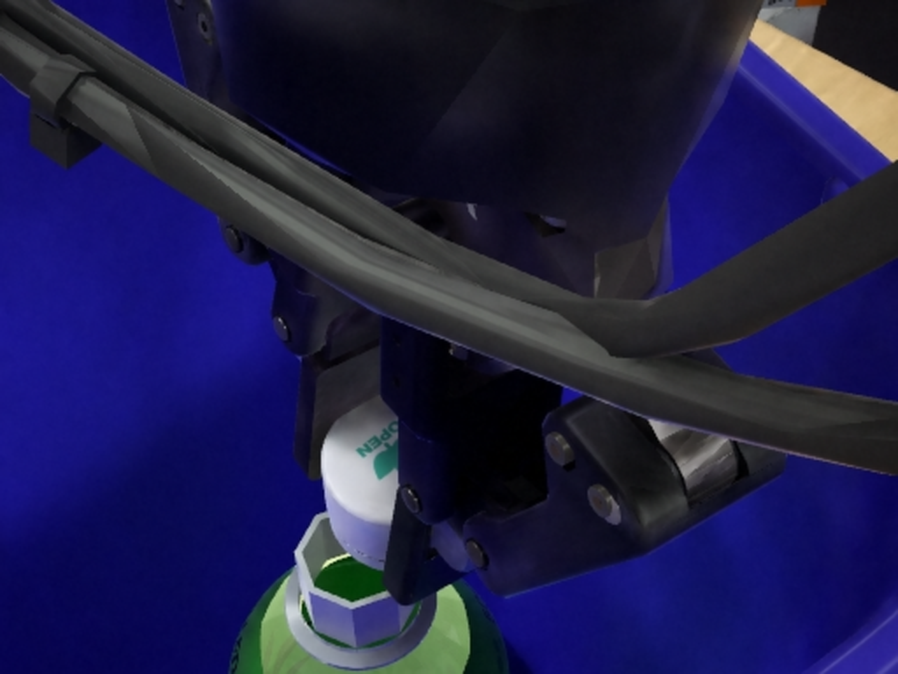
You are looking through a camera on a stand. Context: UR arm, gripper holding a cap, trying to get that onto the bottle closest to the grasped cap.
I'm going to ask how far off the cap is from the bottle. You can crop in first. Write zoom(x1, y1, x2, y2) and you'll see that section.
zoom(210, 304, 580, 674)
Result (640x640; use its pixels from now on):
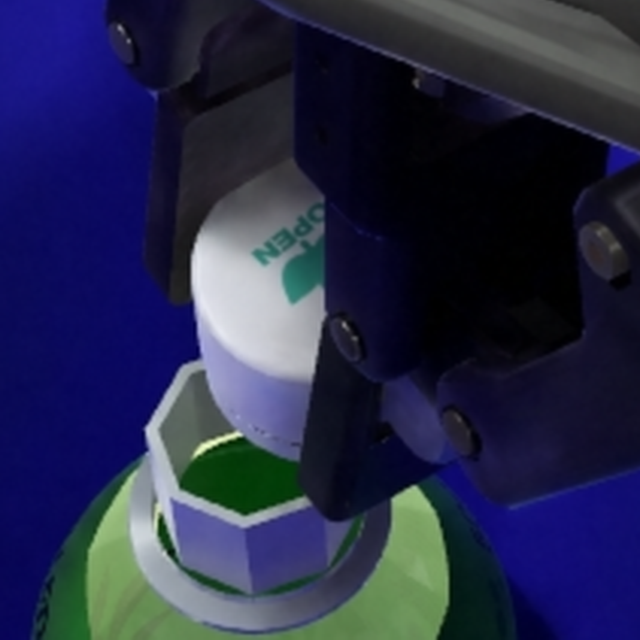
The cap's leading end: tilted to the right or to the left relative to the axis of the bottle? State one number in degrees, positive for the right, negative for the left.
1
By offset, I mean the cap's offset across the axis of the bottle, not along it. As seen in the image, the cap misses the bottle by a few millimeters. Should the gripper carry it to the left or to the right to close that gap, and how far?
To the left, 10.2 mm
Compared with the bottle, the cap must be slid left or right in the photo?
Left
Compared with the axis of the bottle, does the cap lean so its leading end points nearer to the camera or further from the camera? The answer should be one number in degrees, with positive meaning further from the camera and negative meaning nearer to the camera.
3
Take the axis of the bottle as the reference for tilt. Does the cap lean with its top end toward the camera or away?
toward
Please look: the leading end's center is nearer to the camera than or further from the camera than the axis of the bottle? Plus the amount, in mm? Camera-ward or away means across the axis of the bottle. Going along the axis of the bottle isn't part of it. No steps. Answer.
Further, 7.3 mm
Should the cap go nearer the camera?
Yes
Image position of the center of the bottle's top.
(251, 432)
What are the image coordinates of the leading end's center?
(331, 350)
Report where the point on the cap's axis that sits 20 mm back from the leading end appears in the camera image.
(324, 264)
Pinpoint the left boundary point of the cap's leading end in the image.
(203, 362)
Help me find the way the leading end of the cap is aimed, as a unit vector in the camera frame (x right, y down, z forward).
[0.02, 0.56, 0.83]
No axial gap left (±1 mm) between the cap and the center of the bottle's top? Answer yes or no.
No
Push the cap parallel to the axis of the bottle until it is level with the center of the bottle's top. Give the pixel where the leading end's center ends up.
(332, 370)
